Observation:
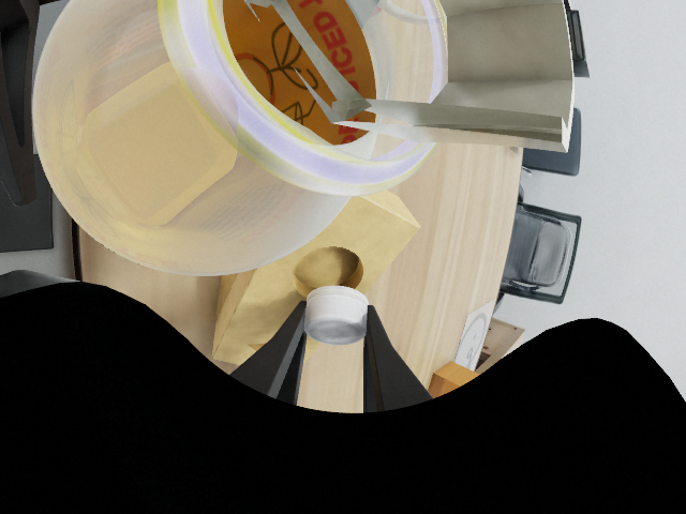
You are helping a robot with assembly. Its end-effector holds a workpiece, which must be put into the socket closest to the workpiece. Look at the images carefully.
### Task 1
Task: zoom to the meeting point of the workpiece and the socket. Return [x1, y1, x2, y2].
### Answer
[270, 210, 410, 350]
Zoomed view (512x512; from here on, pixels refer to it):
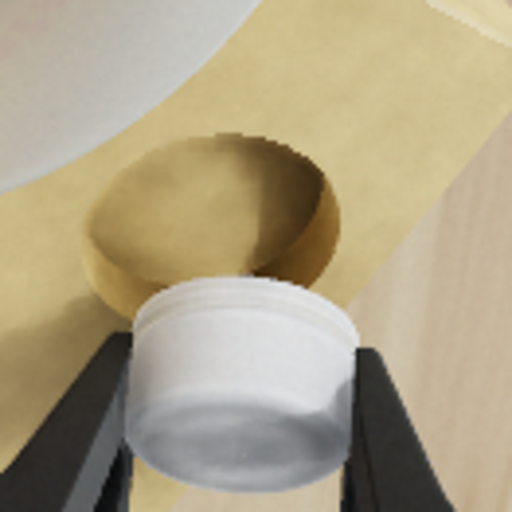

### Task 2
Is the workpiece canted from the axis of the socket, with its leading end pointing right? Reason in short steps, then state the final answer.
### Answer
Leading end at (245, 342)
10 mm back along its center line: (239, 408)
If it were straight, that would be at (259, 399)
The difference has a component of 21.0 px left
At about 7.94 px/mm, that's 21.0 / 7.94 = 2.6 mm
Its back end leans asin(2.6 / 10) = 15° that way, so its leading end points right
Final answer: Yes

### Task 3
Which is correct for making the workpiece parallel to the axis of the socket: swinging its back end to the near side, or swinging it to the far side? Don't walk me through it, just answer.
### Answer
Near side

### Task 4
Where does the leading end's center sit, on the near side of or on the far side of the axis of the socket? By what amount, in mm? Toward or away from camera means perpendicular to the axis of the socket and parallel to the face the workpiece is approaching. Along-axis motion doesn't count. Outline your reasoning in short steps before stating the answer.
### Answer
Leading end at (245, 342), socket at (212, 241)
Gap along the axis ≈ 7.1 mm
Pushed straight in, it lands at (236, 304)
Its miss has a component of 67.1 px to the far side
Scale that way ≈ 5.41 px/mm
Offset = 67.1 / 5.41 = 12.4 mm
Final answer: 12.4 mm to the far side

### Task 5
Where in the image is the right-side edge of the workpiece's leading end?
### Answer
(359, 341)

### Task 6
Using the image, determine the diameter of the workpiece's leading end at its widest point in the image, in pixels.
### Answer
227

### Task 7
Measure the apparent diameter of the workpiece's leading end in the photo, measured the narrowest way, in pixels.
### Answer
121

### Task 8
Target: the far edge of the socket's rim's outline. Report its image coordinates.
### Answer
(233, 328)

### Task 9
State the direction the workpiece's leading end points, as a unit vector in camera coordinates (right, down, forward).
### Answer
[0.06, -0.75, 0.66]

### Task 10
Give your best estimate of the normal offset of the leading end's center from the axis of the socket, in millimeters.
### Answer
12.5
